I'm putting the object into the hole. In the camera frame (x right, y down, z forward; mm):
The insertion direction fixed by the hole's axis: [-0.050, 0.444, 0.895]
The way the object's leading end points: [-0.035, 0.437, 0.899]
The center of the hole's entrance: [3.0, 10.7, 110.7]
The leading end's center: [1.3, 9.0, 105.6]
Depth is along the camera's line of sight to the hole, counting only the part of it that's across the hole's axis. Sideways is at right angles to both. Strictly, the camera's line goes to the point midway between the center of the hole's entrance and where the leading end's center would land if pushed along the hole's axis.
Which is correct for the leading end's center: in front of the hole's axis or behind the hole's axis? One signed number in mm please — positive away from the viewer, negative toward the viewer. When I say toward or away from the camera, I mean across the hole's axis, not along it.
-1
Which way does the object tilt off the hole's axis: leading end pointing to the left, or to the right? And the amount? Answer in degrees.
0.7° right
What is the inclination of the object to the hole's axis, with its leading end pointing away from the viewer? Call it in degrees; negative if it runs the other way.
0.6
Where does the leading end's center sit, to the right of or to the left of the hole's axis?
left
